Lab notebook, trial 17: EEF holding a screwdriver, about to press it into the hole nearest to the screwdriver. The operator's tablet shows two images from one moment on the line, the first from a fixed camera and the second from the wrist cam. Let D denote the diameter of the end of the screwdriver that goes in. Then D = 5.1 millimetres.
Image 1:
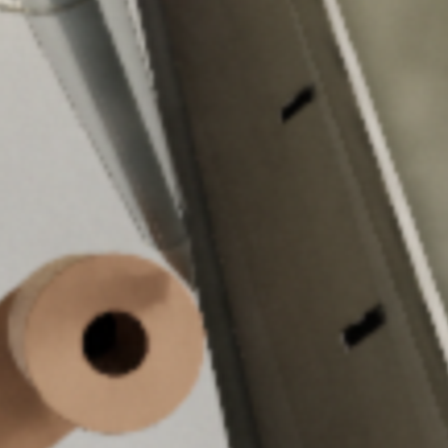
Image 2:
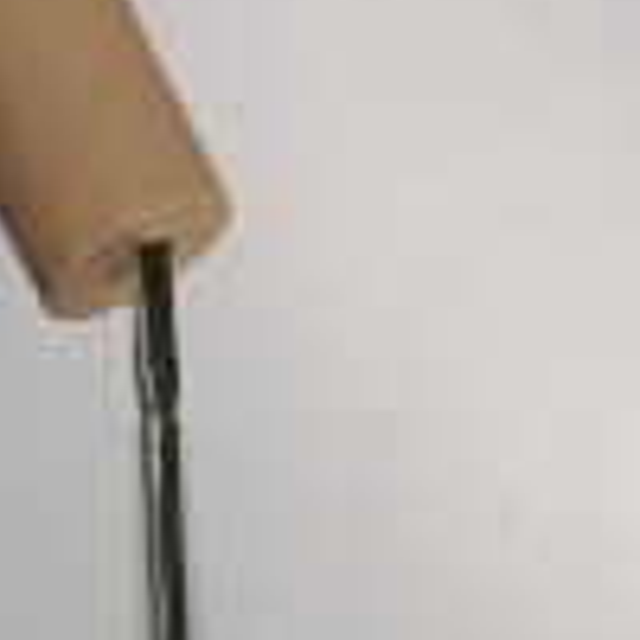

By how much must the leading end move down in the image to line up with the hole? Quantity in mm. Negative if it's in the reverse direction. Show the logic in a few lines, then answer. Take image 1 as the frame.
Leading end at [187, 280], hole at [115, 343]
Gap along the axis ≈ 2.0 mm
Pushed straight in, it lands at [184, 279]
Its miss has a component of 63.6 px up in the image
Scale that way ≈ 10.86 px/mm
Offset = 63.6 / 10.86 = 5.9 mm
Answer: 5.9
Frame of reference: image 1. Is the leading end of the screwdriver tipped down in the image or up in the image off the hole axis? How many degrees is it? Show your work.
Leading end at [187, 280]
50 mm back along its center line: [88, 36]
If it were straight, that would be at [300, 291]
The difference has a component of 258.0 px up in the image
At about 15.49 px/mm, that's 258.0 / 15.49 = 16.7 mm
Its rear end leans asin(16.7 / 50) = 20° that way, so its leading end points down in the image
Answer: 20° down
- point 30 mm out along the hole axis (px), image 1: [155, 363]
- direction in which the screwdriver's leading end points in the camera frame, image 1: [0.18, 0.37, 0.91]
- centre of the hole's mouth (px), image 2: [140, 261]
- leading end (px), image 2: [150, 244]
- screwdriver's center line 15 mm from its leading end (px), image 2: [160, 445]
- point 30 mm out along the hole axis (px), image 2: [317, 605]
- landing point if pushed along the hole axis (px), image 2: [138, 220]
